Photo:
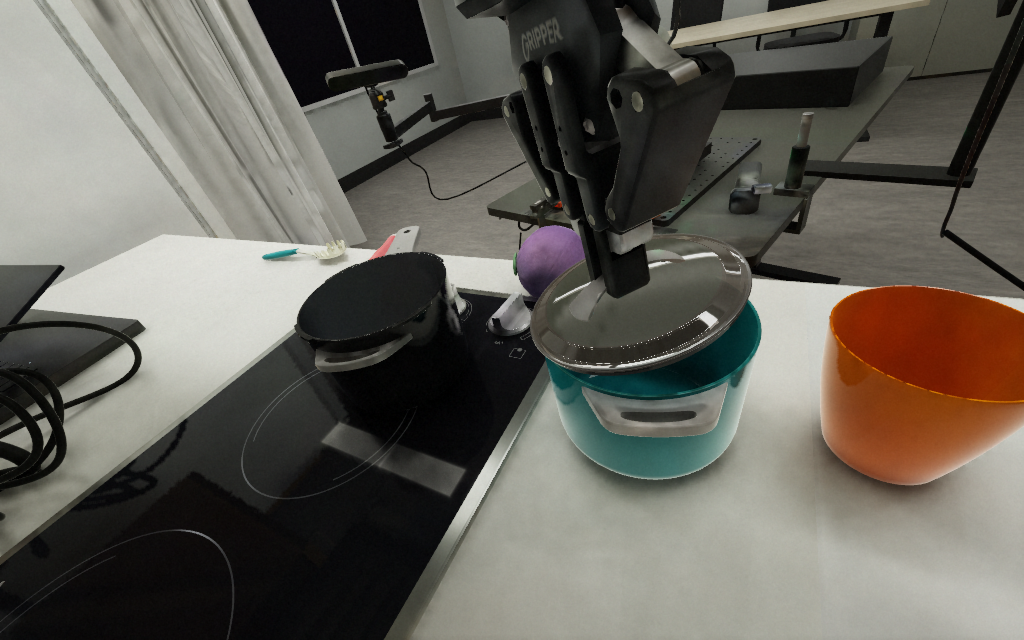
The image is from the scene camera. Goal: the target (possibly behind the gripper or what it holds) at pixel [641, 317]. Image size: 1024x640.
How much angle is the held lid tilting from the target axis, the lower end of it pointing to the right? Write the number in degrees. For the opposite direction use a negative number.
13
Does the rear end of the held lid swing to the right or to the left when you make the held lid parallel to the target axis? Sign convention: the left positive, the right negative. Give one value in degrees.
-13
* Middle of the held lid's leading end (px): x=630, y=299
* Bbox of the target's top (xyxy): [540, 263, 762, 397]
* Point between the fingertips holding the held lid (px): x=620, y=283
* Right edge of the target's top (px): x=760, y=315
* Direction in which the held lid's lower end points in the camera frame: [0.41, 0.75, 0.52]
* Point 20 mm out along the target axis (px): x=641, y=287
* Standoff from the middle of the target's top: 0.0125 m
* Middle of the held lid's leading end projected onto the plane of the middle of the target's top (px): x=631, y=317
